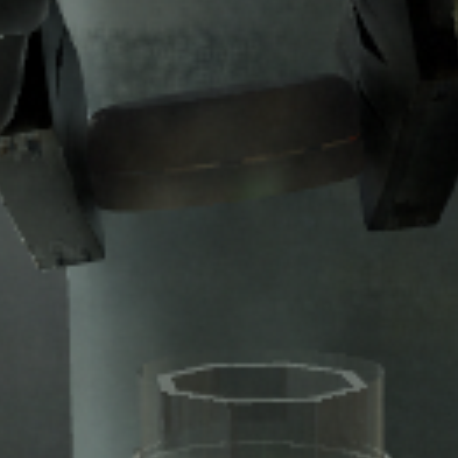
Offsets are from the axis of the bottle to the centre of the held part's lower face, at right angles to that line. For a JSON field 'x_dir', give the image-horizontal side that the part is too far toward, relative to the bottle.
left
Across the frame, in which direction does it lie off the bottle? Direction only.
left
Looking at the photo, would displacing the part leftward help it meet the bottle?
No
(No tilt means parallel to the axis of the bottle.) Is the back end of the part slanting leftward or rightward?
It slants leftward.
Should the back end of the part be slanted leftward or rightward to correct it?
It should be slanted rightward.
